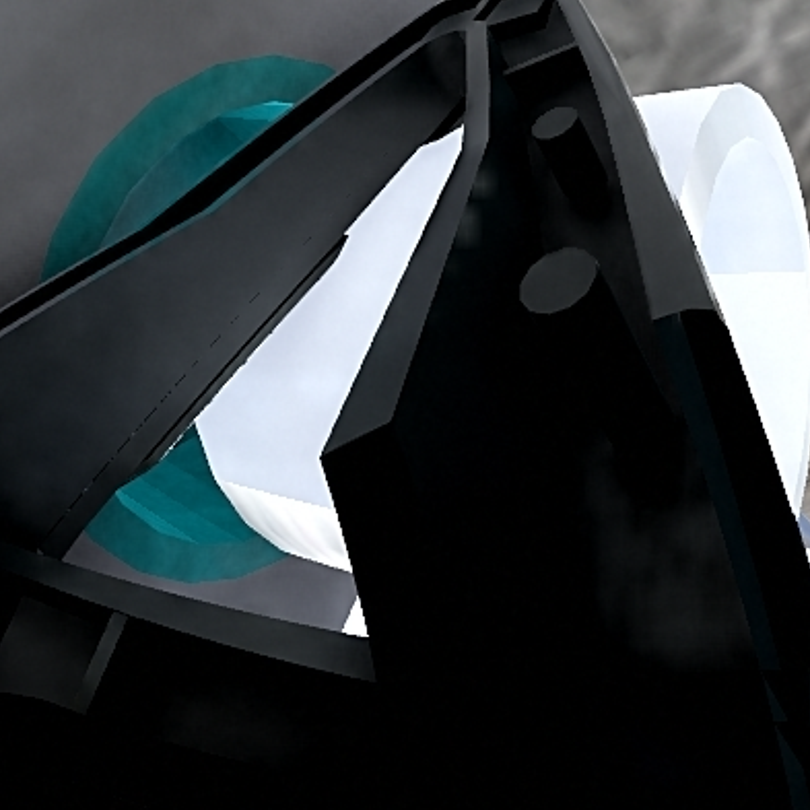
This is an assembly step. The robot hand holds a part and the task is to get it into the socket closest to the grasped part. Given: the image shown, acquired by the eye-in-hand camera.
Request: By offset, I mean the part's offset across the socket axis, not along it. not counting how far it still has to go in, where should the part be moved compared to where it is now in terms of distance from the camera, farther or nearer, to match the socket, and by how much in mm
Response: nearer, 8.4 mm
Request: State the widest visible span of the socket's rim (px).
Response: 453 px
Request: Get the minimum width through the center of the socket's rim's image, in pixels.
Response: 323 px
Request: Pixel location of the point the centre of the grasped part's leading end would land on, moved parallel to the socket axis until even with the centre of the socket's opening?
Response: [326, 344]
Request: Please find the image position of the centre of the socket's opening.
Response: [274, 332]
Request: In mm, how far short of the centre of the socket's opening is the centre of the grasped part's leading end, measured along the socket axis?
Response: 5.2 mm
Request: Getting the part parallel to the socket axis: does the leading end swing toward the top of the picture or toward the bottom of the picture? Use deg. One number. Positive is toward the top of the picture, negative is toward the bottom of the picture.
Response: 11
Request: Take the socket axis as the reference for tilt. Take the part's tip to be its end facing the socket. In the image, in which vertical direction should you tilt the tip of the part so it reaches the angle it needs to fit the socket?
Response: Up
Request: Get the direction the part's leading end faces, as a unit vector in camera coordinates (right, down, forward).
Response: [-0.81, 0.03, 0.59]
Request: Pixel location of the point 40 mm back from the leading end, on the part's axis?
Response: [741, 371]
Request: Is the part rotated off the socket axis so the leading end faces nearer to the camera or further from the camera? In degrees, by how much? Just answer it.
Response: further, 7 degrees
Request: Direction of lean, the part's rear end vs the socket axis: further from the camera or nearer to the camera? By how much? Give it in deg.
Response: nearer, 7 degrees
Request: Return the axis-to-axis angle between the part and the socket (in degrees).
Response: 12 degrees
